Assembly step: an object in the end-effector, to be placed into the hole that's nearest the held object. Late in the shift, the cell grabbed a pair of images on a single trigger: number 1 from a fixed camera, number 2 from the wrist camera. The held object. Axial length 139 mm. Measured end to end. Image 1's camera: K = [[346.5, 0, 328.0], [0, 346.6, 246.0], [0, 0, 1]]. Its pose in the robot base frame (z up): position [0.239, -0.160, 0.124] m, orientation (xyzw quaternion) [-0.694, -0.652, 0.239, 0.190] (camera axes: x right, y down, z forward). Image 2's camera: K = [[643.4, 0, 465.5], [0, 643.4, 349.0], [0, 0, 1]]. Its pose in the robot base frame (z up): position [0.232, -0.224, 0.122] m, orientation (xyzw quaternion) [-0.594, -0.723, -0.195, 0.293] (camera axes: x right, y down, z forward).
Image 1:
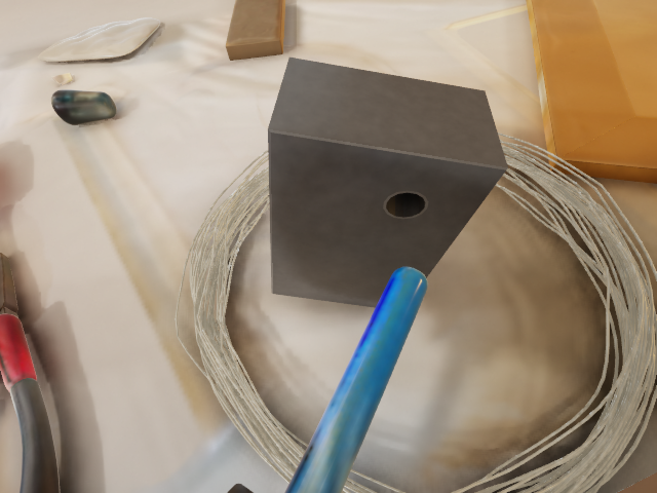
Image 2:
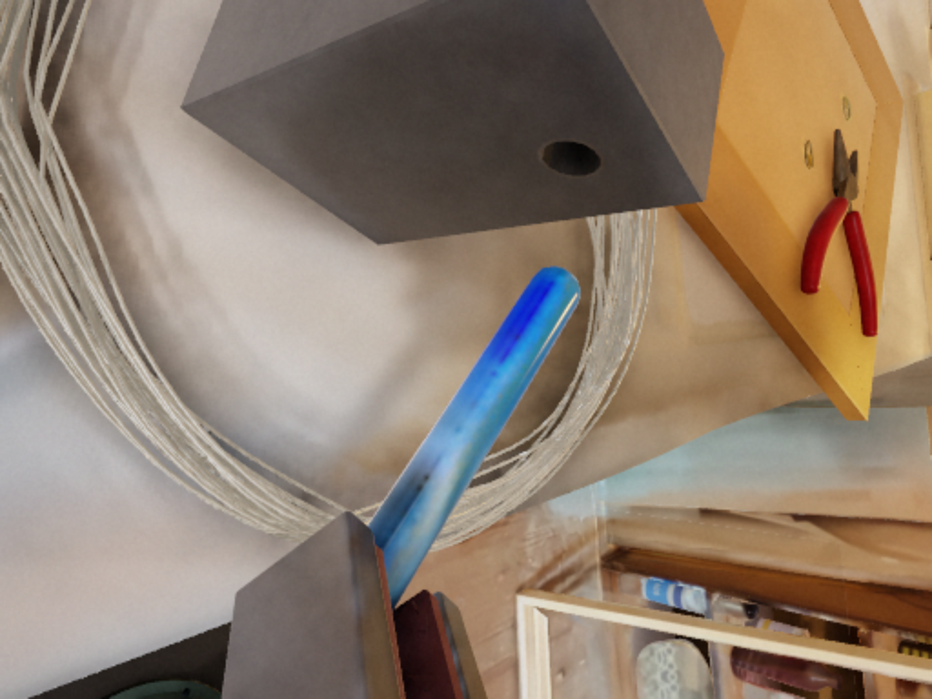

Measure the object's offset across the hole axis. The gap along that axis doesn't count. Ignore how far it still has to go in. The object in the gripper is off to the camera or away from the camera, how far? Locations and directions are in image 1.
To the camera, 2.9 mm.

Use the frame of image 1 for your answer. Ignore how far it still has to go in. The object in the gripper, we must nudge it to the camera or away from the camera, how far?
Away from the camera, 2.9 mm.

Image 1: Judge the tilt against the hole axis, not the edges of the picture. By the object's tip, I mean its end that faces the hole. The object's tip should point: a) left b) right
a

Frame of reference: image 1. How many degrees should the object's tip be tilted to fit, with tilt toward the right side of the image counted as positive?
-23.7°
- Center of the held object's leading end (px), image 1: [413, 273]
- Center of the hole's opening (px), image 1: [405, 205]
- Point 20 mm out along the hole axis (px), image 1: [408, 262]
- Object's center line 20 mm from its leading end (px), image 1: [380, 344]
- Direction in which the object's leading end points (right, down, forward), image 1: [0.48, -0.75, 0.45]
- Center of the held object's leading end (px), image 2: [562, 279]
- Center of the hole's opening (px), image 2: [570, 159]
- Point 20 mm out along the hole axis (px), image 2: [552, 254]
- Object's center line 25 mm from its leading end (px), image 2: [493, 386]
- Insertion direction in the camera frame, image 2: [0.21, -0.94, 0.27]
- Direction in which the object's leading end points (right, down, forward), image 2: [0.50, -0.73, 0.47]
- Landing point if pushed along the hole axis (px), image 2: [586, 156]
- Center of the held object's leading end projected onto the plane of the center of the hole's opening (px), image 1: [409, 198]
